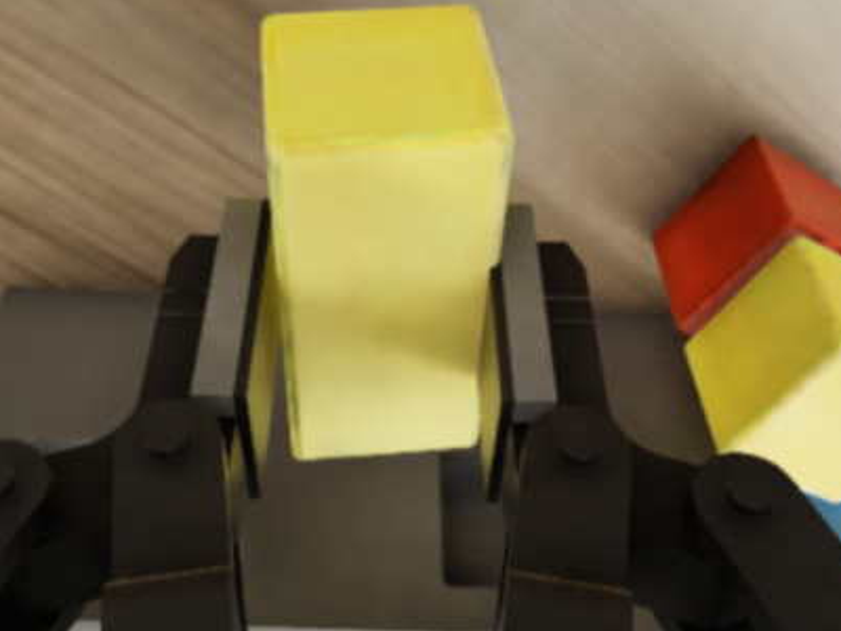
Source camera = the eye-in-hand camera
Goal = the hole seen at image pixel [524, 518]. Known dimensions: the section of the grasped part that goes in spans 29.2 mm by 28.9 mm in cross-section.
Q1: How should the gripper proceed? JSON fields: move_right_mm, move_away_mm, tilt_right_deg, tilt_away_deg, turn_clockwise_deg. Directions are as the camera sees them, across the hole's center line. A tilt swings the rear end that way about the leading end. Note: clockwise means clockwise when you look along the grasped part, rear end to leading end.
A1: {"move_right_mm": 28.0, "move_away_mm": -1.0, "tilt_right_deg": 1, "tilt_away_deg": 6, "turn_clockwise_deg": 7}

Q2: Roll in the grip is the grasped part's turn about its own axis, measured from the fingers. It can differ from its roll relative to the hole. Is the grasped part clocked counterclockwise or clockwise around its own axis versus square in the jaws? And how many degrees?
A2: 7° counterclockwise

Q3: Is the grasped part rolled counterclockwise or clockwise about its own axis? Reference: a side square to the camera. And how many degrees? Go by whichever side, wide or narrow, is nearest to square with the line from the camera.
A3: 6° counterclockwise

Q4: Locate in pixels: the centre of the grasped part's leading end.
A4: x=377, y=386

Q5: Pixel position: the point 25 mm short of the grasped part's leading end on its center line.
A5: x=378, y=278

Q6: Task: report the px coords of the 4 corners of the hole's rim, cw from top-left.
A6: x=438, y=452, x=597, y=458, x=620, y=592, x=442, y=586

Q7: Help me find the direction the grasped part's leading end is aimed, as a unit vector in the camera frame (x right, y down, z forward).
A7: [-0.02, 0.68, 0.73]

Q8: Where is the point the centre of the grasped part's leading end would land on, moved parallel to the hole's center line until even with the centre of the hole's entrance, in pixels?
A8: x=371, y=492

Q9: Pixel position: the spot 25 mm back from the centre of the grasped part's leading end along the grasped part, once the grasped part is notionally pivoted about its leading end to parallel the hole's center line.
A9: x=384, y=268
